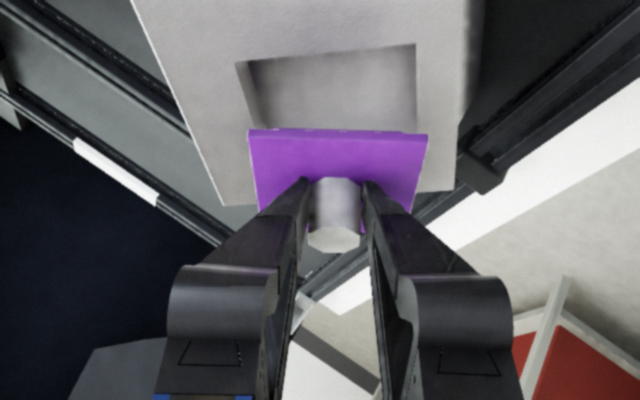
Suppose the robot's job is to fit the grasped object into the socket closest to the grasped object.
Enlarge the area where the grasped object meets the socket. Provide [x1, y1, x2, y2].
[150, 0, 470, 320]
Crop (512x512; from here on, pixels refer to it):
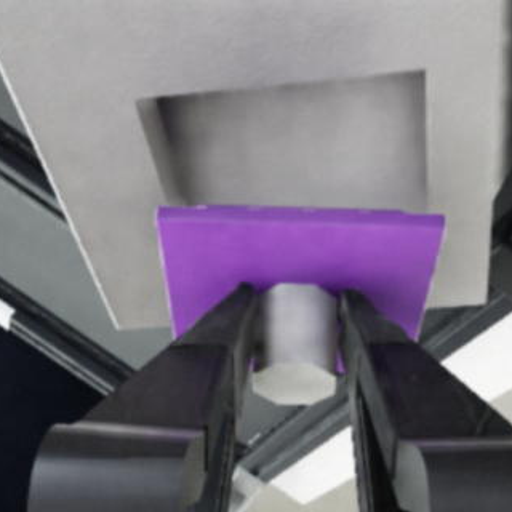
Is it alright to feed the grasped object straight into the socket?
Not yet. Tilt the grasped object's tail end 5° nearer to the camera, pivoting on its leading end. Turn it 9° anticlockwise, as seen from its tail end. Shift the grasped object 5.6 mm nearer to the camera. Then push it straight in.
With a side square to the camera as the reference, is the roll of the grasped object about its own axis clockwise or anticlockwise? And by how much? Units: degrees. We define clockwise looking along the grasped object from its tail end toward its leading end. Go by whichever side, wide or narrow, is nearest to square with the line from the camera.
1° clockwise
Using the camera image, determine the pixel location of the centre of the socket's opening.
(297, 193)
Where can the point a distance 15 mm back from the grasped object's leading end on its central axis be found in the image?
(295, 328)
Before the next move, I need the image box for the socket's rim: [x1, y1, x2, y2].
[133, 68, 432, 289]
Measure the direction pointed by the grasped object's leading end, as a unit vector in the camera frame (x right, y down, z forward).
[0.03, -0.83, 0.55]
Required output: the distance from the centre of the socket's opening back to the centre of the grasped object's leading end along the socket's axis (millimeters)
16.2
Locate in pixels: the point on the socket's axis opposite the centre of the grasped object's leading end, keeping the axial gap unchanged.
(296, 249)
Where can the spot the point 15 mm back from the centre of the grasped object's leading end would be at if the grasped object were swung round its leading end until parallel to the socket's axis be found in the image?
(296, 324)
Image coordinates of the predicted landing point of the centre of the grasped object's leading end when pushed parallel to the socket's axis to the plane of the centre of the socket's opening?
(297, 212)
